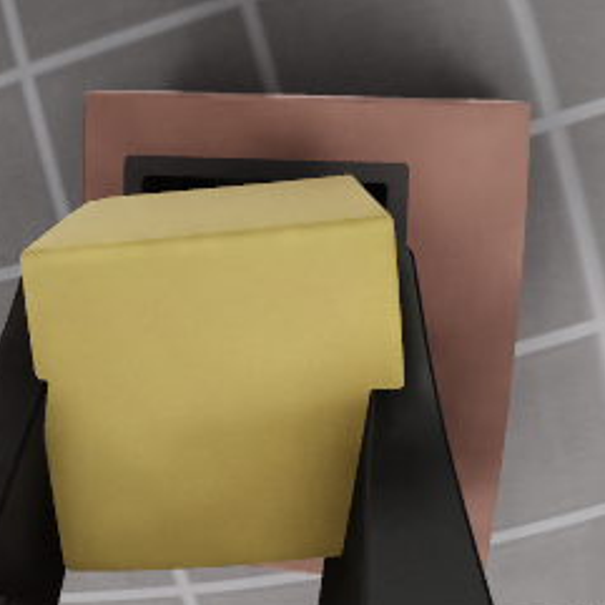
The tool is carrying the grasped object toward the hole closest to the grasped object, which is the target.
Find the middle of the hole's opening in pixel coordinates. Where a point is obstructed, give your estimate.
(257, 302)
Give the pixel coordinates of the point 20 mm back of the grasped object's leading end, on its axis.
(224, 364)
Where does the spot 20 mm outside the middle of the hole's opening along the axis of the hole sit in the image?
(222, 342)
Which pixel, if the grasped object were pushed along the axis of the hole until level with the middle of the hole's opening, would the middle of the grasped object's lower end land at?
(246, 299)
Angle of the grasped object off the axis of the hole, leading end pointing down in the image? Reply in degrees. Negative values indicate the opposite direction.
0
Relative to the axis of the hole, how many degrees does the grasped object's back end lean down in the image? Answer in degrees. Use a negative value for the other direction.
0
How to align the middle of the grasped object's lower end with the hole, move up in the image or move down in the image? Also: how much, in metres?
0.000 m
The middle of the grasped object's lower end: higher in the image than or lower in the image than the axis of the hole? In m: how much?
0.000 m
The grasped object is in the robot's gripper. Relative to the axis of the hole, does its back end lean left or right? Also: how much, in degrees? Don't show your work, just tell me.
12° right
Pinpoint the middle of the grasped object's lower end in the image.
(231, 315)
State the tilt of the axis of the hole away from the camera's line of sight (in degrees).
19
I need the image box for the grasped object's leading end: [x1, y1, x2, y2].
[89, 174, 368, 439]
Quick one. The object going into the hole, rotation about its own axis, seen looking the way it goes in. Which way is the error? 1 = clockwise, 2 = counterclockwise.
2
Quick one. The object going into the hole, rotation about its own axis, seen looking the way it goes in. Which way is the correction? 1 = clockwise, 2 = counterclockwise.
1
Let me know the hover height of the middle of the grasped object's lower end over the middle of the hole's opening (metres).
0.009
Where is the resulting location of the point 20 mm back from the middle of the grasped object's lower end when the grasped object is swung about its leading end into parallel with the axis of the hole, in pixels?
(188, 361)
